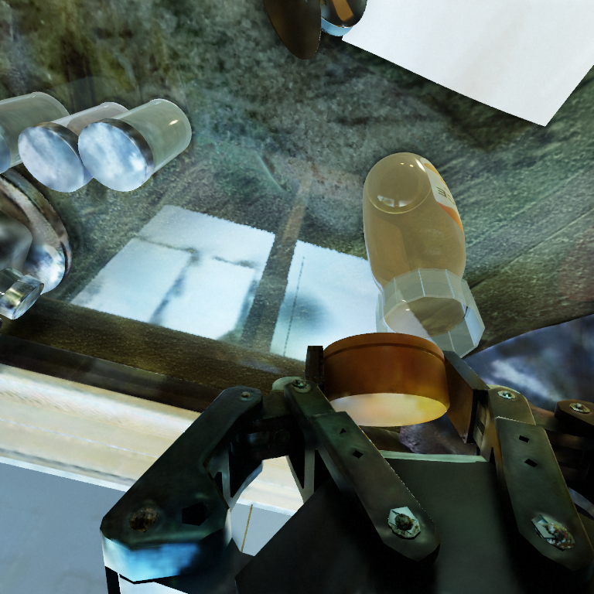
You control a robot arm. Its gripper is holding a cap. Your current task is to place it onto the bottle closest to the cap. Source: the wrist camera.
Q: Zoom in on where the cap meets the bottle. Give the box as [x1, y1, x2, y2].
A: [224, 160, 594, 530]
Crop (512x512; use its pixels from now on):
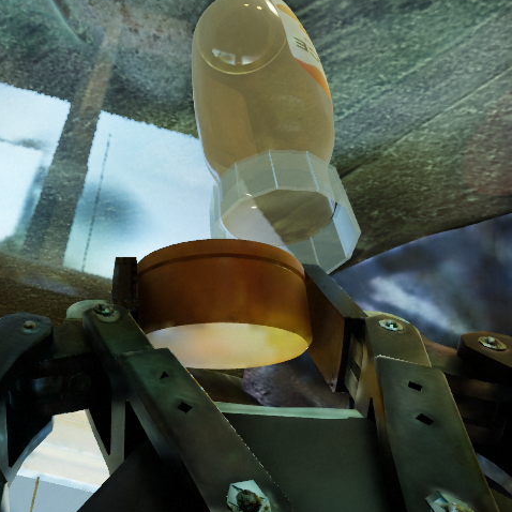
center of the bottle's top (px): (283, 240)
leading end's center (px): (214, 275)
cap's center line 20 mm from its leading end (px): (218, 336)
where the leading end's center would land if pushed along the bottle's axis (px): (212, 242)
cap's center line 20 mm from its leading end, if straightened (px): (217, 327)

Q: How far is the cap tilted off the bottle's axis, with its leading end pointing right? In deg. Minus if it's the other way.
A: +1

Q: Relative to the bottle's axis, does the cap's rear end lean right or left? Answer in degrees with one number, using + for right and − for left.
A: -1

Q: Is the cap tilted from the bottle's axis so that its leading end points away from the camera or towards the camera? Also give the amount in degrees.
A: towards, 17°
